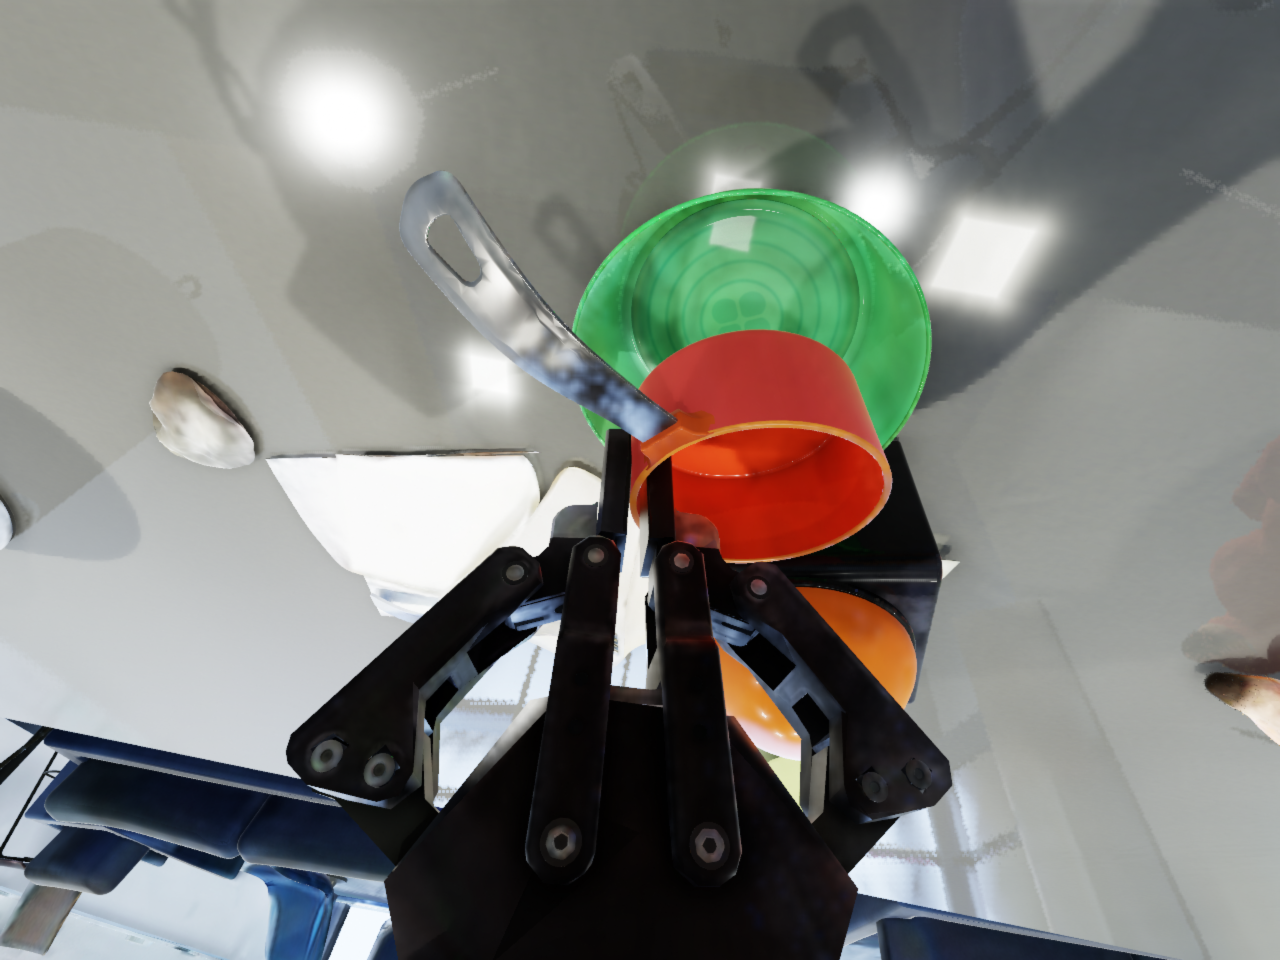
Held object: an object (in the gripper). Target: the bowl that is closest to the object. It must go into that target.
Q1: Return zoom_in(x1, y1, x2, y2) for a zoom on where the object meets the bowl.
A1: zoom_in(410, 90, 1060, 740)
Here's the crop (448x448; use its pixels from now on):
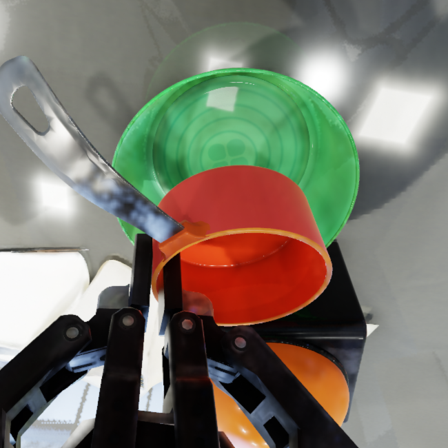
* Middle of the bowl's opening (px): [226, 200]
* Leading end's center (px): [224, 219]
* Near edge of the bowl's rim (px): [230, 71]
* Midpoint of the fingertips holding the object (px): [156, 247]
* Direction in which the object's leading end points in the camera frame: [-0.02, -0.83, 0.55]
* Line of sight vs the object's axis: 50°
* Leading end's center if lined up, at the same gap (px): [226, 217]
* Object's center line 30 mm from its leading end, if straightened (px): [223, 261]
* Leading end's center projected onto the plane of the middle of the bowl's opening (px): [225, 201]
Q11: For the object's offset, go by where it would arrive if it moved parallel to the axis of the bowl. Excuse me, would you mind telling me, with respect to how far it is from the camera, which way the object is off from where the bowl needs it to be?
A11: Too far from the camera
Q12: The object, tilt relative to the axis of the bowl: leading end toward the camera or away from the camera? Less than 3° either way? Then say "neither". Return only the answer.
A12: Toward
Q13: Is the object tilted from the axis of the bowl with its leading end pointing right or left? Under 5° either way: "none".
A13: Left
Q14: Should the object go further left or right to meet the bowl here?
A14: right
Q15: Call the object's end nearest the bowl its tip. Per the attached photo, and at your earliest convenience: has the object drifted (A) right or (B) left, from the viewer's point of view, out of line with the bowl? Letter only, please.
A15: B
